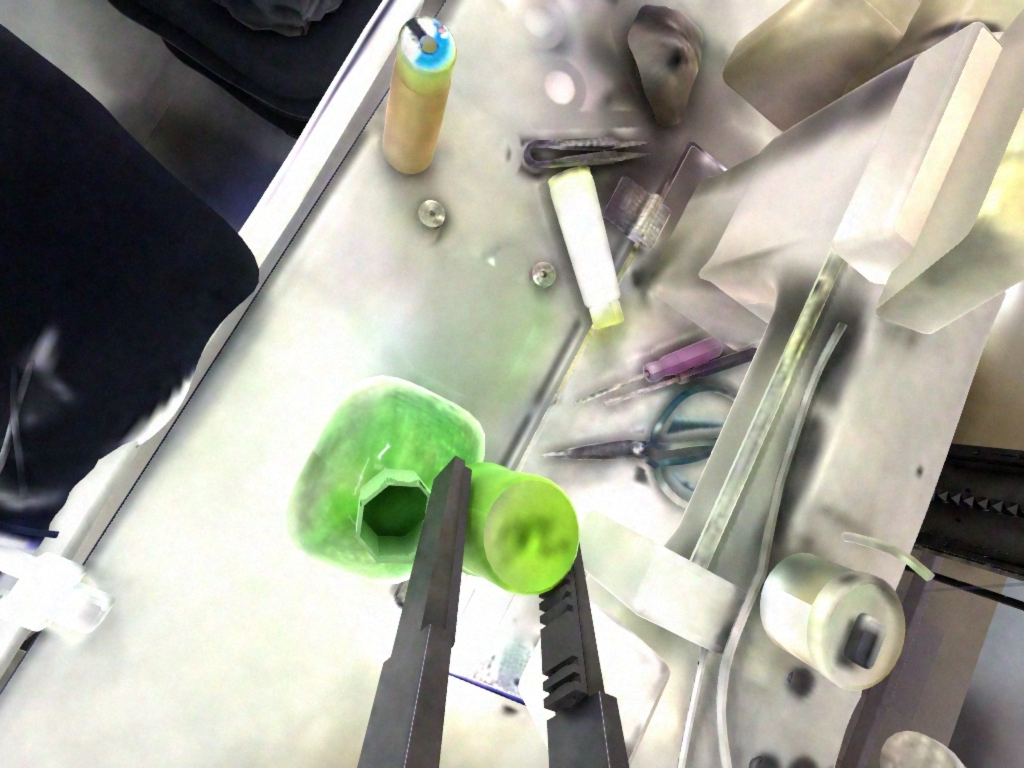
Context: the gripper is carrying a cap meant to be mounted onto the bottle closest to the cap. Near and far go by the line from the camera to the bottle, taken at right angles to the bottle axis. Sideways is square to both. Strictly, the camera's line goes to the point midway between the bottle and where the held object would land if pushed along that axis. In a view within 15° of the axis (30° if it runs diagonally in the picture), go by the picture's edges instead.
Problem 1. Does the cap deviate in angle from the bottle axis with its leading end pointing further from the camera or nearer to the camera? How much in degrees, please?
3° further
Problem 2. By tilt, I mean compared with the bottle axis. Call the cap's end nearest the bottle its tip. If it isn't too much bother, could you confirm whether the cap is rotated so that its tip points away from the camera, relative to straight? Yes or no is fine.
Yes
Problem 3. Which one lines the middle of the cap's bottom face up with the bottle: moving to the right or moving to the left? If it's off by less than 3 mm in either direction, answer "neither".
Left
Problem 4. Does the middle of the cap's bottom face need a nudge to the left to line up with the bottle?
Yes
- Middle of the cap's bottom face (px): (483, 517)
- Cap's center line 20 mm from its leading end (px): (509, 522)
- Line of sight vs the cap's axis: 25°
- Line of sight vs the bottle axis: 16°
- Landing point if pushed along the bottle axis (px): (472, 506)
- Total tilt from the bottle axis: 14°
